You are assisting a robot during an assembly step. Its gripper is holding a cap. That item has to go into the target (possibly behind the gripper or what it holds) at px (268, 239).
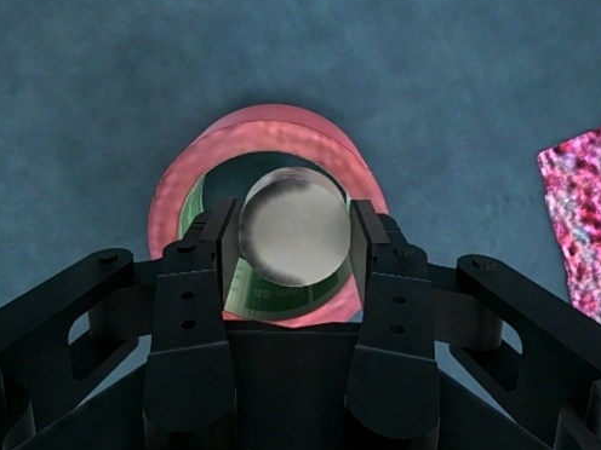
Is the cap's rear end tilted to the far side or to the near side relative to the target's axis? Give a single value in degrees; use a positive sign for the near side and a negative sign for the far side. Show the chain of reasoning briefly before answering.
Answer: Leading end at (294, 216)
10 mm back along its center line: (294, 226)
If it were straight, that would be at (294, 226)
The difference has a component of 0.3 px to the near side
At about 2.53 px/mm, that's 0.3 / 2.53 = 0.1 mm
Its rear end leans asin(0.1 / 10) = 1° that way, so its leading end points to the far side
Final answer: 1

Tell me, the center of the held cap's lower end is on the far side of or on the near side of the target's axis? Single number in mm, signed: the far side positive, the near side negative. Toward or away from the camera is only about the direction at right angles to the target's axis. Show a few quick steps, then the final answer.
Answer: Leading end at (294, 216), target at (268, 239)
Gap along the axis ≈ 4.9 mm
Pushed straight in, it lands at (294, 211)
Its miss has a component of 30.5 px to the near side
Scale that way ≈ 2.3 px/mm
Offset = 30.5 / 2.3 = 13.3 mm
Final answer: -13.3

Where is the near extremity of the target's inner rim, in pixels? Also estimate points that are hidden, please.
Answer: (274, 150)

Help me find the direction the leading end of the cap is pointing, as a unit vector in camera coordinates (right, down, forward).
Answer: [0.02, -0.19, 0.98]

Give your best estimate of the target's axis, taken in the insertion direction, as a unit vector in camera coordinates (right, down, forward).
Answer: [0.02, -0.20, 0.98]

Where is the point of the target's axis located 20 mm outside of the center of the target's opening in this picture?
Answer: (265, 263)
